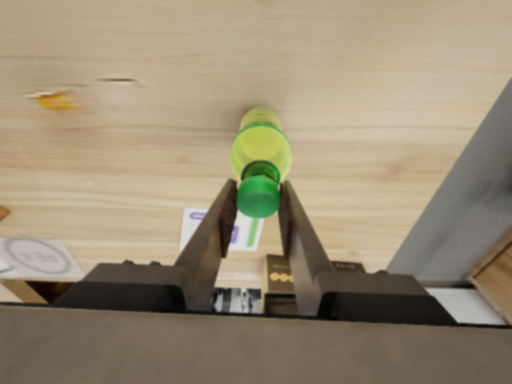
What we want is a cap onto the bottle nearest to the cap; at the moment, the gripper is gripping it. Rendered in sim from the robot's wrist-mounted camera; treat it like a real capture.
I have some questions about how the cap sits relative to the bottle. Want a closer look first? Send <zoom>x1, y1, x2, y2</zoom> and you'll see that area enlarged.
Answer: <zoom>220, 150, 320, 250</zoom>
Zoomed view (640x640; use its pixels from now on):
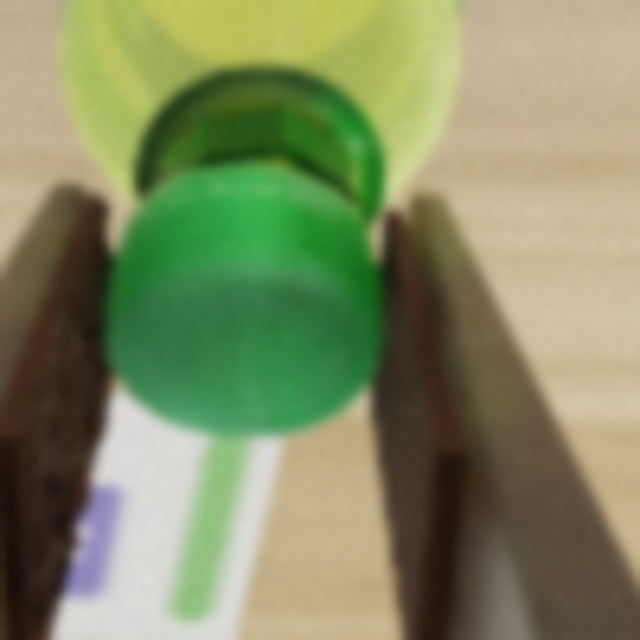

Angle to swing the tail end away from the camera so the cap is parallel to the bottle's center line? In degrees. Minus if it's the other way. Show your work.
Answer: Leading end at (245,260)
10 mm back along its center line: (243,325)
If it were straight, that would be at (244,309)
The difference has a component of 17.8 px farther from the camera
At about 7.67 px/mm, that's 17.8 / 7.67 = 2.3 mm
Its tail end leans asin(2.3 / 10) = 13° that way, so its leading end points closer to the camera
=> -13

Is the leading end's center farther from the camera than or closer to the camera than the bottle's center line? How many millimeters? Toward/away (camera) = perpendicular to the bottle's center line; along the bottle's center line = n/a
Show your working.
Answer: Leading end at (245,260), bottle at (259,237)
Gap along the axis ≈ 5.5 mm
Pushed straight on, it lands at (245,236)
Its miss has a component of 1.4 px closer to the camera
Scale that way ≈ 7.29 px/mm
Offset = 1.4 / 7.29 = 0.2 mm
=> 0.2 mm closer
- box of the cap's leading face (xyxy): [117, 163, 373, 344]
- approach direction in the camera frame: [0.02, -0.53, 0.85]
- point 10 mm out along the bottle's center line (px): (260,283)
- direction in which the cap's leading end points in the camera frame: [0.03, -0.71, 0.70]
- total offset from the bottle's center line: 1.7 mm
